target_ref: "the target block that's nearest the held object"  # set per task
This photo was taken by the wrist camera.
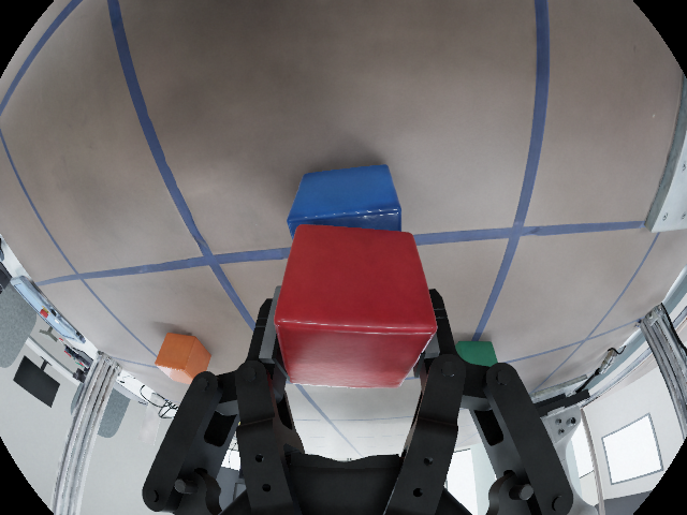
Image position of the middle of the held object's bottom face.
(350, 267)
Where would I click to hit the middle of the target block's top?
(349, 258)
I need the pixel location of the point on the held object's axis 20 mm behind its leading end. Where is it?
(350, 300)
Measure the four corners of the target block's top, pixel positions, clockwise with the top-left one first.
(285, 220), (401, 208), (401, 288), (310, 295)
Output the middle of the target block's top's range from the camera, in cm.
12.4 cm
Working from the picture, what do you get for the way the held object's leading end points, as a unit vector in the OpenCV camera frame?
[0.02, -0.66, 0.75]
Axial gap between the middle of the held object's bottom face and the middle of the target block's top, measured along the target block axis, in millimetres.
2.2 mm
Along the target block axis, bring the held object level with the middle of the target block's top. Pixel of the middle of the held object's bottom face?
(350, 264)
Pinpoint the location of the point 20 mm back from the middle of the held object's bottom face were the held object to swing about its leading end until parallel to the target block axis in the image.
(350, 300)
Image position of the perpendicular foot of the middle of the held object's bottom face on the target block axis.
(349, 261)
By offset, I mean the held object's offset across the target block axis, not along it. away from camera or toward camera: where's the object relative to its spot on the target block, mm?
away from camera, 4.1 mm
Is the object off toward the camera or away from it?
away
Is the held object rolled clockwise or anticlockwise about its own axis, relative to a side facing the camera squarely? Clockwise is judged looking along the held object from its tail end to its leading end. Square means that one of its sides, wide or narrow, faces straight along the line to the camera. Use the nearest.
clockwise
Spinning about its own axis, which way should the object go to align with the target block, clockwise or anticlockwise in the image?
It should go anticlockwise.
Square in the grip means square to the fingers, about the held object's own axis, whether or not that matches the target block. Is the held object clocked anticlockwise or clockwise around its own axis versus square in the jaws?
clockwise
